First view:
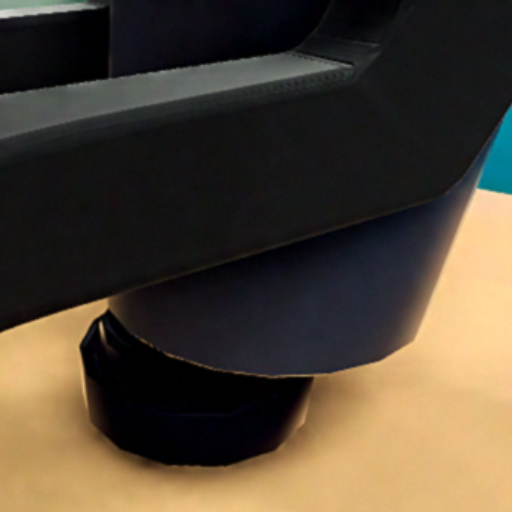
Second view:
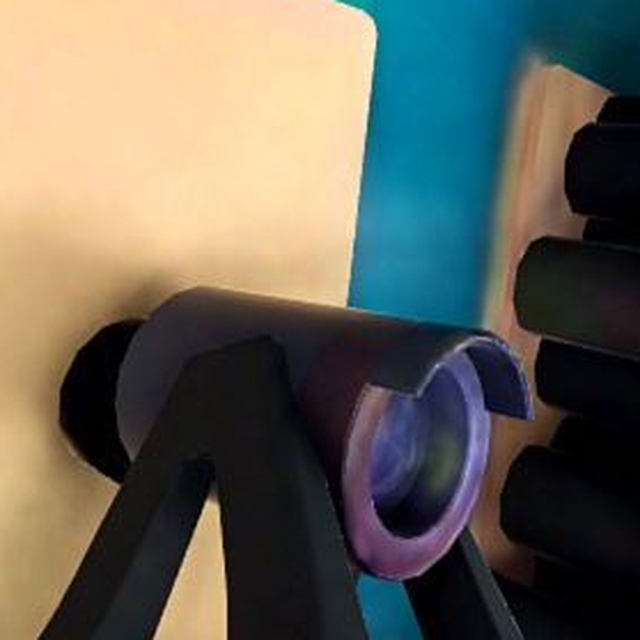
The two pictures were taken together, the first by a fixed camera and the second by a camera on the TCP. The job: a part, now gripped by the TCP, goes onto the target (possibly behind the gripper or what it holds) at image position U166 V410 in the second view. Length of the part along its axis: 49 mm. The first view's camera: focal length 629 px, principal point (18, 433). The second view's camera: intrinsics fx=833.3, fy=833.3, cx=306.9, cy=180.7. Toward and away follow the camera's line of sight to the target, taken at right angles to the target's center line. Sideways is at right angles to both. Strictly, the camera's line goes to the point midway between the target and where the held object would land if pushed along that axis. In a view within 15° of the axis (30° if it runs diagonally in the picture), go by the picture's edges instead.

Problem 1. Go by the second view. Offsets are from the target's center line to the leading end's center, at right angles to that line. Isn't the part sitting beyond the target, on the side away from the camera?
Yes

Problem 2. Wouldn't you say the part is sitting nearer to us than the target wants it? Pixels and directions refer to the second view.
No

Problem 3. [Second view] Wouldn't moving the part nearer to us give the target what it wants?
Yes

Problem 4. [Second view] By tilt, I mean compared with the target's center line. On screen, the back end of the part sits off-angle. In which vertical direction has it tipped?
Up

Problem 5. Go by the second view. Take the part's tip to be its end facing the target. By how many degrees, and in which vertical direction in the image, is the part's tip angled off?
4° down

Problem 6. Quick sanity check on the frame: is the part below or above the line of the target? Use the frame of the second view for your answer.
Above

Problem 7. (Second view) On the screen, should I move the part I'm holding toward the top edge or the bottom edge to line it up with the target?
bottom
